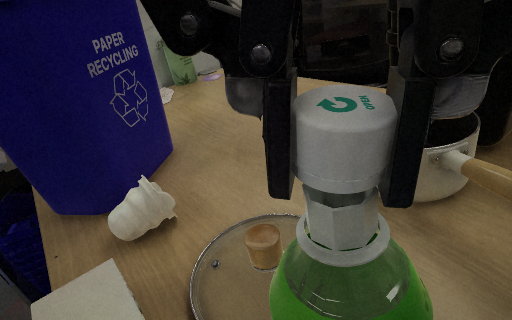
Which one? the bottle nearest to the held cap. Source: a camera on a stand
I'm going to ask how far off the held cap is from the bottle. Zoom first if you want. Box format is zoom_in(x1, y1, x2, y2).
zoom_in(260, 50, 450, 240)
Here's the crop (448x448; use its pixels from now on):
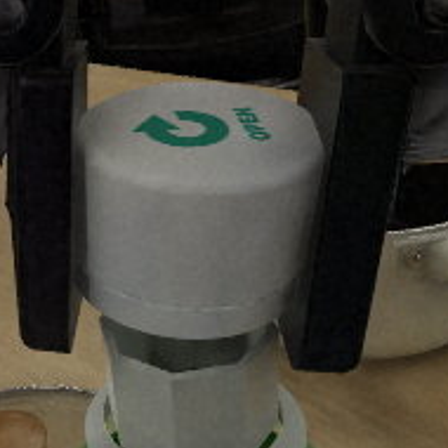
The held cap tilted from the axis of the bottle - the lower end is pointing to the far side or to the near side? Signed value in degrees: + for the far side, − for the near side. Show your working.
Lower end at [182, 267]
20 mm back along its center line: [195, 131]
If it were straight, that would be at [173, 128]
The difference has a component of 4.0 px to the near side
At about 3.11 px/mm, that's 4.0 / 3.11 = 1.3 mm
Its top leans asin(1.3 / 20) = 4° that way, so its lower end points to the far side
=> 4
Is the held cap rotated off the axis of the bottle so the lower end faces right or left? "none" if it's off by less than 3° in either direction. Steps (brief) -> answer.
Lower end at [182, 267]
20 mm back along its center line: [195, 131]
If it were straight, that would be at [173, 128]
The difference has a component of 21.2 px right
At about 8.64 px/mm, that's 21.2 / 8.64 = 2.5 mm
Its top leans asin(2.5 / 20) = 7° that way, so its lower end points left
=> Left
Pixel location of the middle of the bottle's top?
[184, 323]
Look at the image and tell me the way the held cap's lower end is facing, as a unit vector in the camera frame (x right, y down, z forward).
[0.07, 0.82, 0.57]
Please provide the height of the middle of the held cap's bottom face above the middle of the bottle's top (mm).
9.0
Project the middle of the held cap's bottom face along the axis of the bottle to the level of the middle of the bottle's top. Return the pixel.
[185, 322]
